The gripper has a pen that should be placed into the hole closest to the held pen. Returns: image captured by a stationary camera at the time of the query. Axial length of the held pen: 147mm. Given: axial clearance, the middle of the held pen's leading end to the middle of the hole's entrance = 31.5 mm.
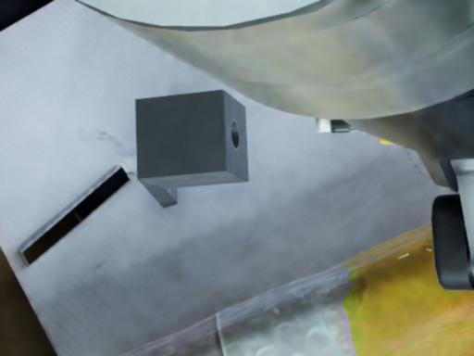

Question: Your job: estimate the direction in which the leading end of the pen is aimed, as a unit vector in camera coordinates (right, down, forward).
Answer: [-0.98, 0.02, 0.18]
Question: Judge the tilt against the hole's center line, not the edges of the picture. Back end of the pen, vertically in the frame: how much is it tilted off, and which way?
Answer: 4.2°, down
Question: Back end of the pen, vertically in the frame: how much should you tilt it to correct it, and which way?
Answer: 4.2°, up
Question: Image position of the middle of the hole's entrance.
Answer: [235, 134]
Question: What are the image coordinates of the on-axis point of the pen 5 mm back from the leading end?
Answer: [330, 123]
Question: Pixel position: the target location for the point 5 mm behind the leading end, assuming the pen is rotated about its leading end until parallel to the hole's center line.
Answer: [330, 122]
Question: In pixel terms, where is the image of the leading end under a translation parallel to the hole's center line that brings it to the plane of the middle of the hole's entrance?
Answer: [231, 131]
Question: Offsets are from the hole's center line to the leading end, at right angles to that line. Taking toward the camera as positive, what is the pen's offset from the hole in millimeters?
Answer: 4.9 mm
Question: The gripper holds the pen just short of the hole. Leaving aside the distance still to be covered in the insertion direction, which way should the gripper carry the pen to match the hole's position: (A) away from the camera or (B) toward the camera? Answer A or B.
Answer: A
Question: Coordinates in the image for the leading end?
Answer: [316, 123]
